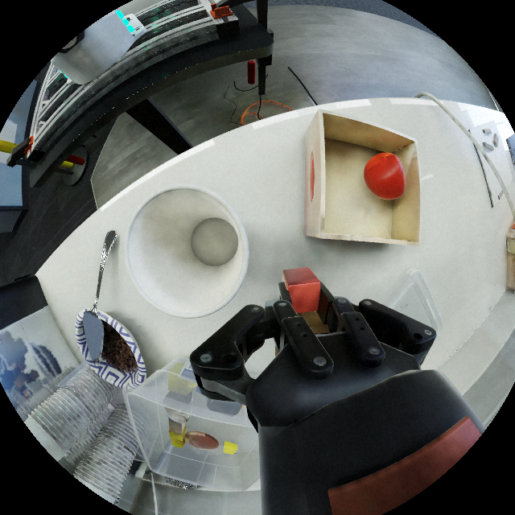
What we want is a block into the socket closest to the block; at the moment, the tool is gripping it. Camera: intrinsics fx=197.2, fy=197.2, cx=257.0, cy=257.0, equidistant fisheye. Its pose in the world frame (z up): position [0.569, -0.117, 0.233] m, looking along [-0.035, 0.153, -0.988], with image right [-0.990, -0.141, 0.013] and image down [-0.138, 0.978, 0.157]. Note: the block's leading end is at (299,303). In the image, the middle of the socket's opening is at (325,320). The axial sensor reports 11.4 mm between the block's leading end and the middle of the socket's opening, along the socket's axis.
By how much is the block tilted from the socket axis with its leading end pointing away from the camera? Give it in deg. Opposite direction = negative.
8
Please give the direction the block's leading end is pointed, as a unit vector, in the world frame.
[-0.20, 0.97, -0.11]
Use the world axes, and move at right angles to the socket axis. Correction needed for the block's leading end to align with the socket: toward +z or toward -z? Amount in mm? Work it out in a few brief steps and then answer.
Move to the right ≈ 25.0 mm, along [-0.94, -0.11, 0.32]
Move further from the camera ≈ -5.6 mm, along [-0.32, -0.04, -0.95]
z: 25.0 × 0.32 + -5.6 × -0.95 = 13.3 mm
So: +z, 13.3 mm
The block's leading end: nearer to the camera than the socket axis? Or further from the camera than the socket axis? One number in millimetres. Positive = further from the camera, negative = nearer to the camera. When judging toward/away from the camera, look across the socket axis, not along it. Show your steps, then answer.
Leading end at (299,303), socket at (325,320)
Gap along the axis ≈ 11.4 mm
Pushed straight in, it lands at (298,314)
Its miss has a component of 2.7 px further from the camera
Scale that way ≈ 0.48 px/mm
Offset = 2.7 / 0.48 = 5.6 mm
So: 5.6
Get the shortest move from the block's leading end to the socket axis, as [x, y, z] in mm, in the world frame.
[-21.7, -2.6, 13.3]
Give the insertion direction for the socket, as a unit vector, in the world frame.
[-0.12, 0.99, 0.00]
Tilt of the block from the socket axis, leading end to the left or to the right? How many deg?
right, 3°
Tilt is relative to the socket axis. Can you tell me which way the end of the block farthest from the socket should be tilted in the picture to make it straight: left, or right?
Right
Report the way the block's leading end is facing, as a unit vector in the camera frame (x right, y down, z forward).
[0.06, 0.96, 0.27]
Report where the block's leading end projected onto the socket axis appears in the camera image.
(327,308)
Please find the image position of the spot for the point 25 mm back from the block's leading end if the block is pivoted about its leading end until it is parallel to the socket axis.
(301,276)
